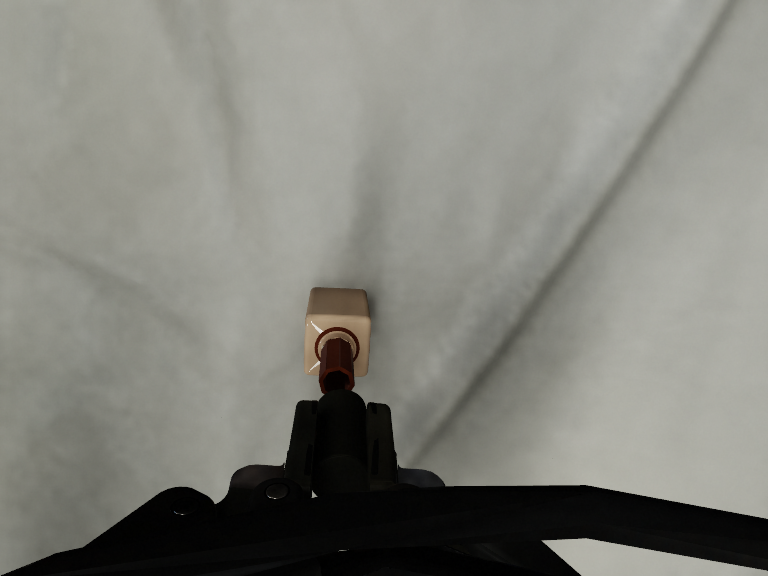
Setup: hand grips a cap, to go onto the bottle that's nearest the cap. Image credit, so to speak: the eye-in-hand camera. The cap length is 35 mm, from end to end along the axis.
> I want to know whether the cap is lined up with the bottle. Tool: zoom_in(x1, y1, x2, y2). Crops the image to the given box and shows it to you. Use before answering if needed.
zoom_in(240, 320, 430, 510)
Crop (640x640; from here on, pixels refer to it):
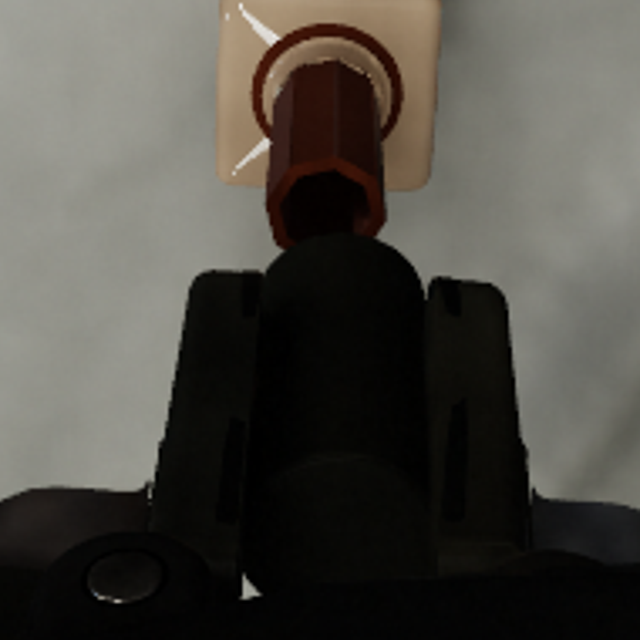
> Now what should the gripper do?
Swing the cap's rear end 4° nearer to the camera, pivoting on its leading end. Shift the cap 1.5 mm to the left and 4.6 mm nearer to the camera. Then guide it straight on.
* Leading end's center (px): (340, 305)
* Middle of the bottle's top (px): (325, 212)
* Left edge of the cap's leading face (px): (254, 306)
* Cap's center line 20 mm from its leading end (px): (338, 430)
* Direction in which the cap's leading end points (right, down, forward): [-0.07, -0.35, 0.94]
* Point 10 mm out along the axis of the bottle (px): (325, 256)
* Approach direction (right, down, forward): [-0.08, -0.27, 0.96]
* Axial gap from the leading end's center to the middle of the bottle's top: 11.4 mm
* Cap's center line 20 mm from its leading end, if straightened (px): (340, 415)
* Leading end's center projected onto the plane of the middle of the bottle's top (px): (340, 252)
